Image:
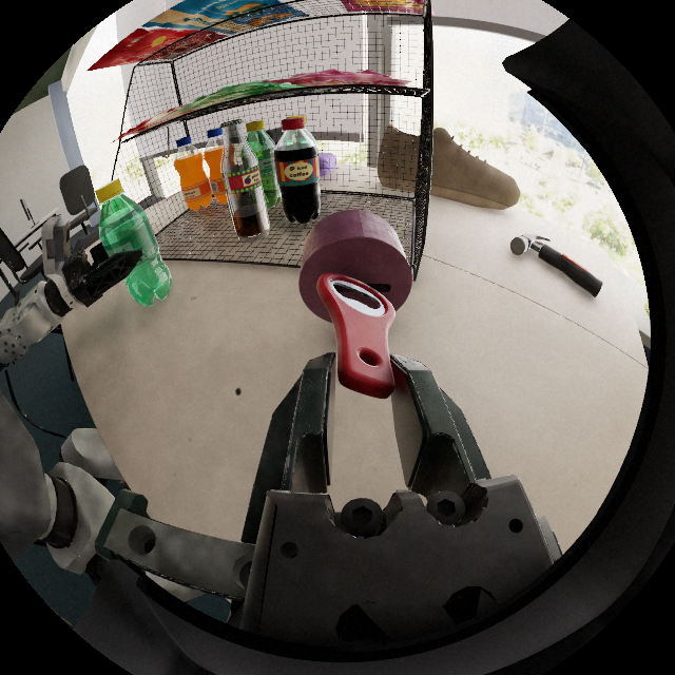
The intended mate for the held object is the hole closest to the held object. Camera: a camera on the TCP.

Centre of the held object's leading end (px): x=354, y=282
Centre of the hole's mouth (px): x=356, y=287
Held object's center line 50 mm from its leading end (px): x=359, y=320
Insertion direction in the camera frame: [-0.02, -0.75, 0.66]
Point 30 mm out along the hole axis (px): x=359, y=318
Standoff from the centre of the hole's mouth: 8 mm
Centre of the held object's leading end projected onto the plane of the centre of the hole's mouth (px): x=354, y=275

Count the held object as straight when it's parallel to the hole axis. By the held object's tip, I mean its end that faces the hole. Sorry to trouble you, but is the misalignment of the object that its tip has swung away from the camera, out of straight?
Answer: Yes

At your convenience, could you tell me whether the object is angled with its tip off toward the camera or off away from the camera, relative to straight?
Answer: Away

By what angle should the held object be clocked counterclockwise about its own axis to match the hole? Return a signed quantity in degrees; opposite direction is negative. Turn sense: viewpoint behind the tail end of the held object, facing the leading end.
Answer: 23.0

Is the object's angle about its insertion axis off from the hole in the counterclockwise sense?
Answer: No.

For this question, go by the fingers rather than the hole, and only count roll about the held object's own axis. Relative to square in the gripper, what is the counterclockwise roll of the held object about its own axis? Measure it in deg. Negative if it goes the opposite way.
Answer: -25.1

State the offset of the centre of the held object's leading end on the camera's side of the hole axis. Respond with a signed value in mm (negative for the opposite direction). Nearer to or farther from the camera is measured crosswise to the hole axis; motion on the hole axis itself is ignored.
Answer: 11

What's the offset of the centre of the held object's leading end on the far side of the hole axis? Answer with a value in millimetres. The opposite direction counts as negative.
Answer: -11

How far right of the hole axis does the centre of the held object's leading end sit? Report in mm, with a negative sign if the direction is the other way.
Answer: 0
